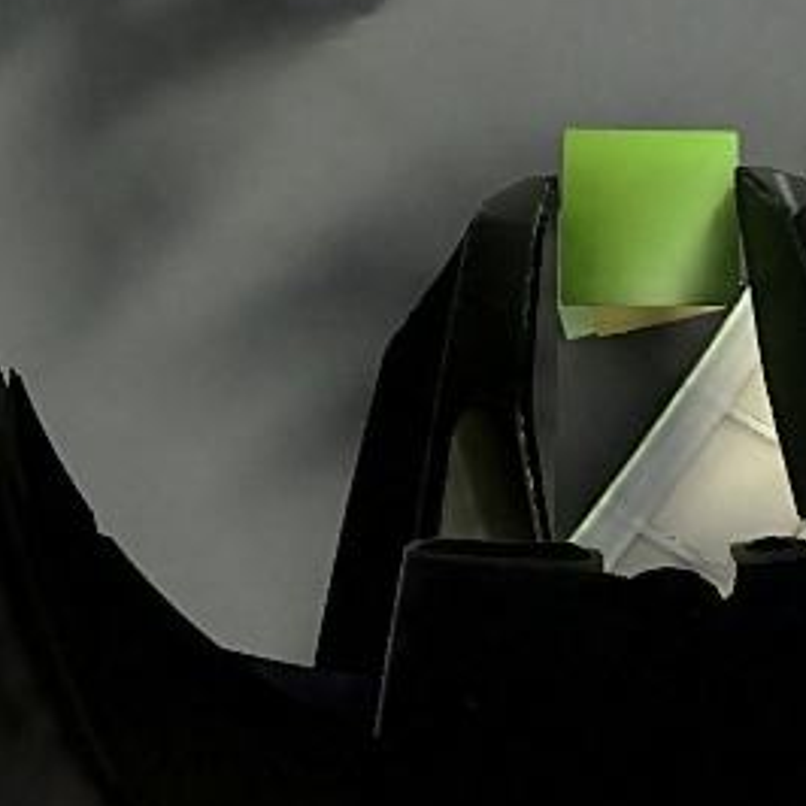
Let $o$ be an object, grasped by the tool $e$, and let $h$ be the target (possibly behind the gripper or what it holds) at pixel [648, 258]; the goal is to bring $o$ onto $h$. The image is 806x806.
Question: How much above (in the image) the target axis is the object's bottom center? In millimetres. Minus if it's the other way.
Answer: 2.4

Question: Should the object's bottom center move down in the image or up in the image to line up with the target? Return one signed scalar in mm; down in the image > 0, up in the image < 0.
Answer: 2.4

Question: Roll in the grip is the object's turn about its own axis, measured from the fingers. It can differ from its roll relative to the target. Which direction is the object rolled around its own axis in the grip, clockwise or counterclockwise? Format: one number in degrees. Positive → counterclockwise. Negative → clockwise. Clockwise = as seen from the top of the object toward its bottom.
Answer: -1

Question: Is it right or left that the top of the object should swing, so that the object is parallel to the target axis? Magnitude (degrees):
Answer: Hard to tell from this view: probably between 9° left and 35° right. I'd look again from closer, or from another side.

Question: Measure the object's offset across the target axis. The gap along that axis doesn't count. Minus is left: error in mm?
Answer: -1.7 mm

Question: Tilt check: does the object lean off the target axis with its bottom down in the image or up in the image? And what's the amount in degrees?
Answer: Can't tell exactly from this view: somewhere between 15° up and 29° down. I'd look again from closer, or from another side.

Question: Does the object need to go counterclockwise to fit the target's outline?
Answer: Yes

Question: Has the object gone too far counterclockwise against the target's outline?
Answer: No

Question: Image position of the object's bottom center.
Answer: (650,219)

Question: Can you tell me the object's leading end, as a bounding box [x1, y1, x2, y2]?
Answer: [560, 132, 737, 305]

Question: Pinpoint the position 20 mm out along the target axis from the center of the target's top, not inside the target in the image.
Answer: (654,247)

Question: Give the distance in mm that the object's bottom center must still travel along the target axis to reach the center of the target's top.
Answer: Hard to tell when looking along the axis: about 34 to 50 mm. A side view would settle it.

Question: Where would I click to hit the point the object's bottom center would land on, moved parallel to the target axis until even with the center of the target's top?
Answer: (639,247)
